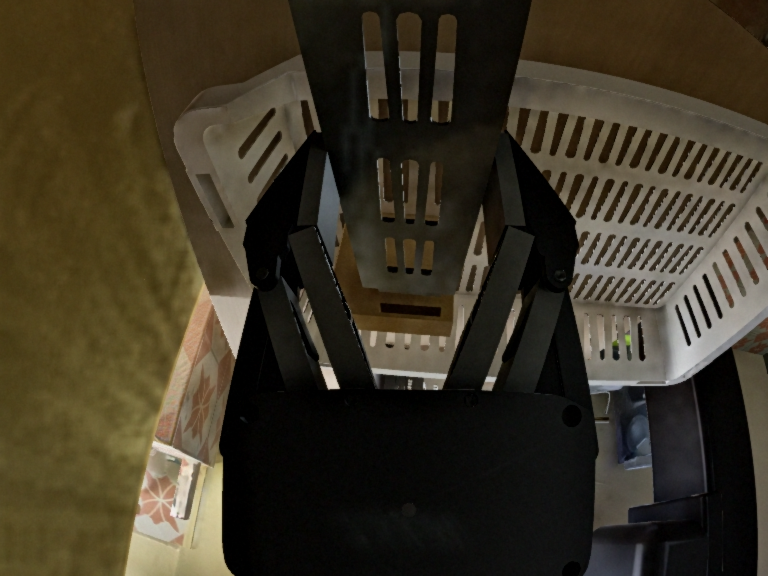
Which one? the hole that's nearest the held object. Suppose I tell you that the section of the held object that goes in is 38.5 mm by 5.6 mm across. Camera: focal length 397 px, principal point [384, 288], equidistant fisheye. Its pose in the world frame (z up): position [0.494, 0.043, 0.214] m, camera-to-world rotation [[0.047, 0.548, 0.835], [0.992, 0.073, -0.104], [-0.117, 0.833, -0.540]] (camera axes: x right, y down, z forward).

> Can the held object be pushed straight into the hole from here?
Not yet. Tilt the held object's rear end 11° to the far side, pivoting on its leading end. Shift the held object 5.0 mm to the near side. Then push it straight in.

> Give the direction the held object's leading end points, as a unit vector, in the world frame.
[0.98, -0.02, -0.20]

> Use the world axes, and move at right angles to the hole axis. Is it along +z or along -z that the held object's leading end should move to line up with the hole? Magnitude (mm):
+z, 4.9 mm

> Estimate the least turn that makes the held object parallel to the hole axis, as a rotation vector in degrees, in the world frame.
[0, -11, 1]
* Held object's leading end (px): [409, 290]
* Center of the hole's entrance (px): [410, 309]
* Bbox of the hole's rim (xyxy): [378, 302, 441, 316]
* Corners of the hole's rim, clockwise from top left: [380, 302], [441, 307], [440, 316], [378, 312]
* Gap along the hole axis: 15.7 mm
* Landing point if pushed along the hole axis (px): [409, 303]
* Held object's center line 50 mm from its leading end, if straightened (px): [410, 236]
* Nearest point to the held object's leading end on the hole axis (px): [410, 296]
